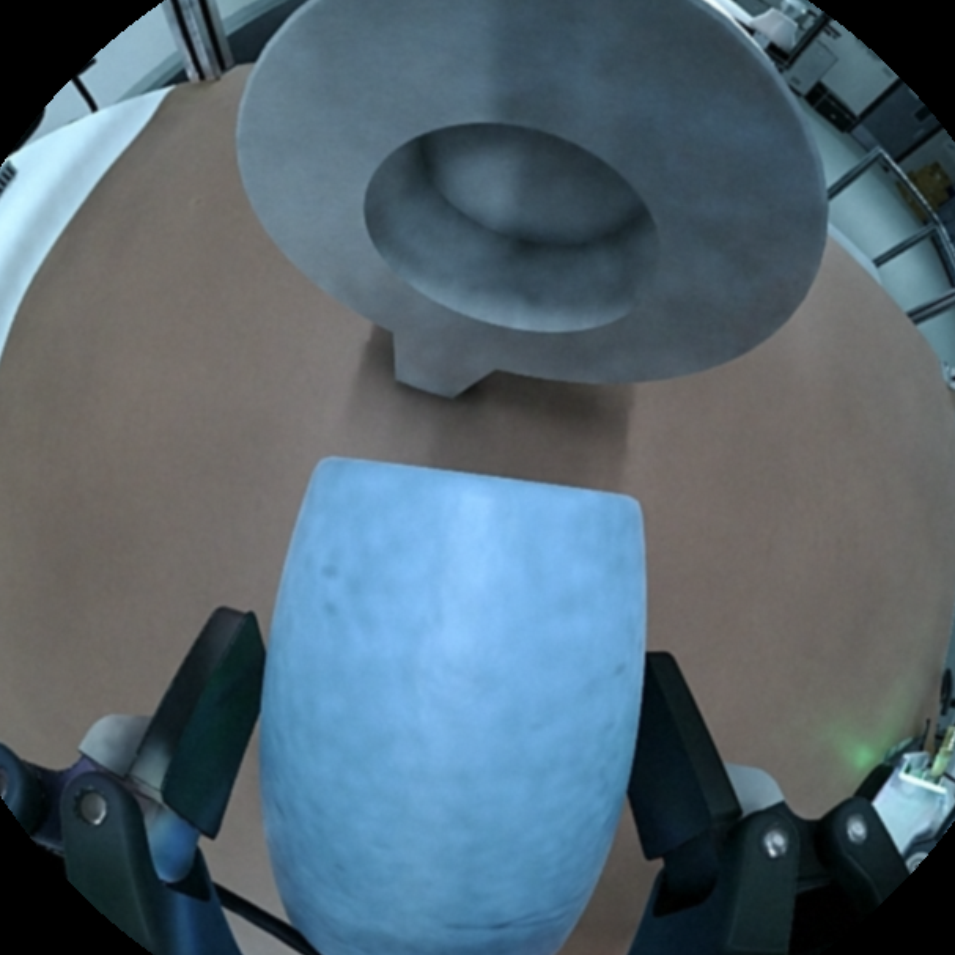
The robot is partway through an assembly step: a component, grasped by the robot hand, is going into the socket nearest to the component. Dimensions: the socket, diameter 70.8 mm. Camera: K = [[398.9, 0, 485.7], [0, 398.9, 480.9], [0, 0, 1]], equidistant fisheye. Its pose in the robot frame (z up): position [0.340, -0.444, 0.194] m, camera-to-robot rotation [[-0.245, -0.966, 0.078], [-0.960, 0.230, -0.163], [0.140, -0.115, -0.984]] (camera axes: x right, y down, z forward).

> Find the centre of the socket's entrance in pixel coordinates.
(506, 251)
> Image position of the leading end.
(480, 476)
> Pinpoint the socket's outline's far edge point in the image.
(488, 322)
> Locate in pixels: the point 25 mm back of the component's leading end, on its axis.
(461, 619)
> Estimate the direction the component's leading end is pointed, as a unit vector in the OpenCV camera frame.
[0.13, -0.99, -0.01]
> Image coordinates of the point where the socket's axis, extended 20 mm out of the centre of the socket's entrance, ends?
(484, 317)
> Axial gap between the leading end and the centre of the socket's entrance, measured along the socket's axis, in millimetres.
54 mm
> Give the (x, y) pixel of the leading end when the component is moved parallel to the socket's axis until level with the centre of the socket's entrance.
(545, 236)
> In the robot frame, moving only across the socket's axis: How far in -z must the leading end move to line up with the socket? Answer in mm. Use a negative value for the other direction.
9
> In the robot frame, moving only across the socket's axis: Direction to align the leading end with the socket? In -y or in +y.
+y
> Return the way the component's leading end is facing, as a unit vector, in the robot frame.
[0.93, -0.35, 0.14]
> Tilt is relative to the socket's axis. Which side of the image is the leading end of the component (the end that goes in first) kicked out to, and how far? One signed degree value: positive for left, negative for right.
8°
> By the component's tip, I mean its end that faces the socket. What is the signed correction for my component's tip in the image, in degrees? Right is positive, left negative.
8°
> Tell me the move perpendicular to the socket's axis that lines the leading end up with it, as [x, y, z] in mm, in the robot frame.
[3.5, 6.2, -9.0]
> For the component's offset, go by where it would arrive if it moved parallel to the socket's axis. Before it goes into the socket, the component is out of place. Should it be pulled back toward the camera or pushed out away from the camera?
Pushed out
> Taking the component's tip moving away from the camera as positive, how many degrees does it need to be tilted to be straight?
8°
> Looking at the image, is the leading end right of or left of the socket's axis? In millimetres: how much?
7 mm right
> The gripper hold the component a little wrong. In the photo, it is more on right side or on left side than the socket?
Right side
